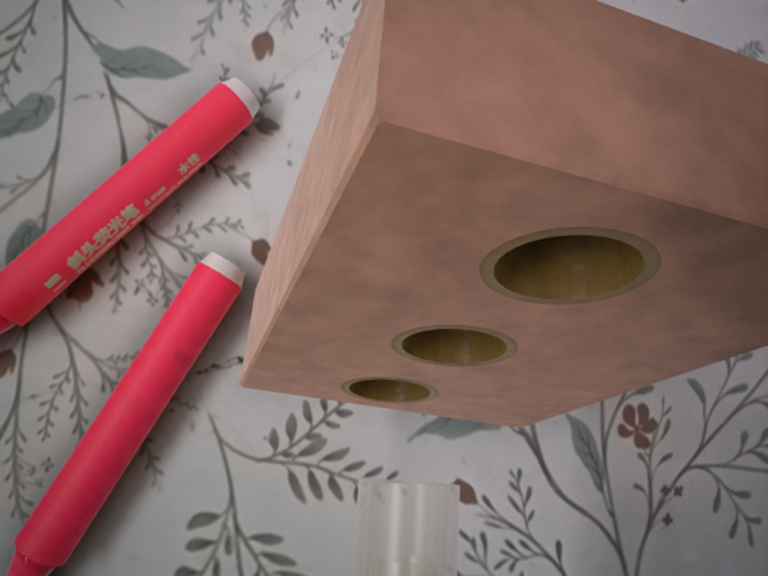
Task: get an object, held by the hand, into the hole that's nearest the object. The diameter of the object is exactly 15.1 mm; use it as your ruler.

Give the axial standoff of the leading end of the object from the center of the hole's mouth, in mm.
23.6
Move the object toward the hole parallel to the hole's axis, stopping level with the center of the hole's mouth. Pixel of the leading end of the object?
[416, 334]
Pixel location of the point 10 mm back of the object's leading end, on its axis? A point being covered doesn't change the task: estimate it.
[405, 553]
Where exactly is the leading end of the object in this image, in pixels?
[409, 481]
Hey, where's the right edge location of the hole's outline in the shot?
[507, 349]
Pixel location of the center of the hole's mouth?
[453, 347]
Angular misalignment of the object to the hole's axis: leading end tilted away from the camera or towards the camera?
Towards
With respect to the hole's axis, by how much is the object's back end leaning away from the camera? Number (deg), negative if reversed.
8
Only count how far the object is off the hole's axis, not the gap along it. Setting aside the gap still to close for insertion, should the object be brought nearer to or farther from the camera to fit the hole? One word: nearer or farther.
farther
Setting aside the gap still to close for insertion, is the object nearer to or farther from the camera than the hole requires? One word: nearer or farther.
nearer
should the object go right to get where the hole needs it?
yes
